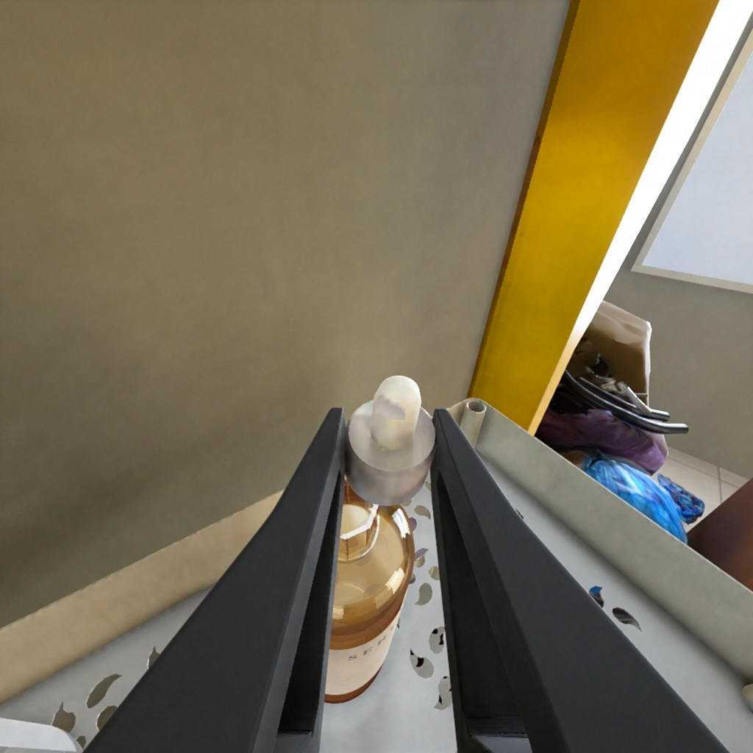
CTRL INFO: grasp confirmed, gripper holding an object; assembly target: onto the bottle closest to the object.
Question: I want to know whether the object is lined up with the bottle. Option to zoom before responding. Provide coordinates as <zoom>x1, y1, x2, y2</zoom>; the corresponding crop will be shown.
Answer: <zoom>270, 350, 540, 620</zoom>
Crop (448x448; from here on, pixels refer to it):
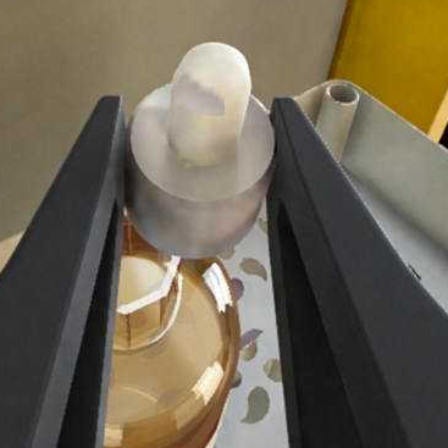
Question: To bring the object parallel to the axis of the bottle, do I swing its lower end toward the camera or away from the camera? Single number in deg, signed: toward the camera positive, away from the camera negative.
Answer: +12
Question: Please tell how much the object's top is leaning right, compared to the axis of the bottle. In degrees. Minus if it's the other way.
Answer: -2
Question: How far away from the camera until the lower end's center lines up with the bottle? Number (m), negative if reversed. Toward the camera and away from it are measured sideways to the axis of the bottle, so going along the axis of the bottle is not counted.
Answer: -0.004
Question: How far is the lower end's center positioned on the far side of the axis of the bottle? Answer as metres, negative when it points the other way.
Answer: +0.004
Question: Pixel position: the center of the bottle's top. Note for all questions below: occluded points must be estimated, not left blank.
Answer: (127, 258)
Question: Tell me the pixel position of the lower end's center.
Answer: (192, 187)
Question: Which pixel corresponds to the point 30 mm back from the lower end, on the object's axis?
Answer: (198, 82)
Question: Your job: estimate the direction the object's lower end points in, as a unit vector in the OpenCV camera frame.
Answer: [0.00, 0.67, 0.74]
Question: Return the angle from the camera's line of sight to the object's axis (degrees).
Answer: 27°
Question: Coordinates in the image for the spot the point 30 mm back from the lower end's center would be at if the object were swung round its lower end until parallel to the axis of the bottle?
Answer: (202, 51)
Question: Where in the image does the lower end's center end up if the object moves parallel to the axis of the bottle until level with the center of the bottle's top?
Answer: (189, 239)
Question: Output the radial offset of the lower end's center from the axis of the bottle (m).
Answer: 0.012 m
